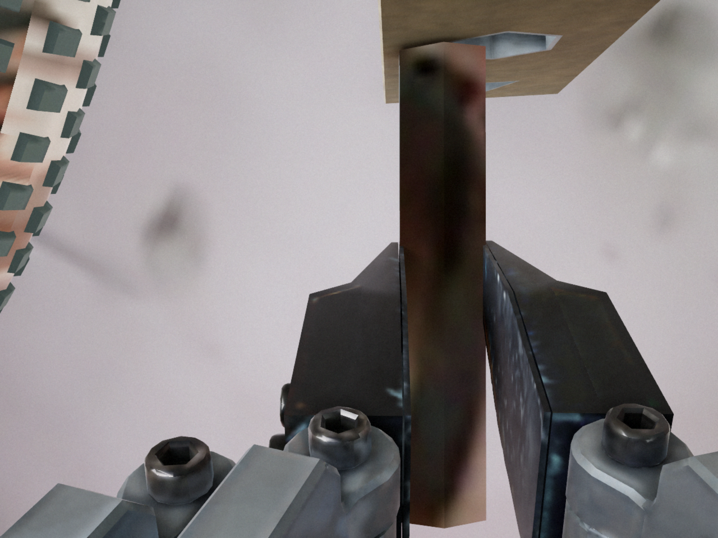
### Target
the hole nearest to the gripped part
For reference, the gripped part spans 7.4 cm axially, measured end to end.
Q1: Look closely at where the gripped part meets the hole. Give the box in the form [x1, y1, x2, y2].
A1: [180, 0, 620, 440]
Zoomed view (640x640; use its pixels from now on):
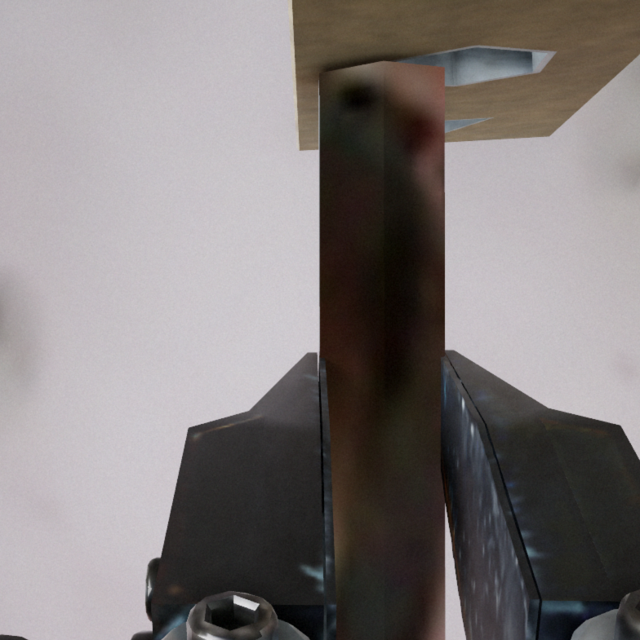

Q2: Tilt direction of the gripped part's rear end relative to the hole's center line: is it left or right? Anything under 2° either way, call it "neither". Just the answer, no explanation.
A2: neither

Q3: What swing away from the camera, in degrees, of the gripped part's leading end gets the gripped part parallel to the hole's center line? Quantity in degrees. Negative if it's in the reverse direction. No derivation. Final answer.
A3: -2

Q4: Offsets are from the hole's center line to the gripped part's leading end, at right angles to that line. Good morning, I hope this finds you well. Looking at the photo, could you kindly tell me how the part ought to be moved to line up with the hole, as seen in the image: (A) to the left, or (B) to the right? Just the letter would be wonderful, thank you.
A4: B

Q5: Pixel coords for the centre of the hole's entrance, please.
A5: (465, 67)

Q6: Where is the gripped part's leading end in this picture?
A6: (379, 78)

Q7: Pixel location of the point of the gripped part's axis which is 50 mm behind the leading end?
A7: (395, 531)

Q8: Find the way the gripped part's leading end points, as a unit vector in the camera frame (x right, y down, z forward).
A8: [-0.04, -1.00, 0.01]

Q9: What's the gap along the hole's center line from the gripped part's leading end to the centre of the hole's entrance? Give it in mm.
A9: 1 mm

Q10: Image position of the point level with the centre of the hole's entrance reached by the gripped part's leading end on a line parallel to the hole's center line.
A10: (379, 71)

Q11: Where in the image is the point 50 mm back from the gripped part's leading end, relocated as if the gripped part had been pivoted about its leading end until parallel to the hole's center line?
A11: (400, 528)
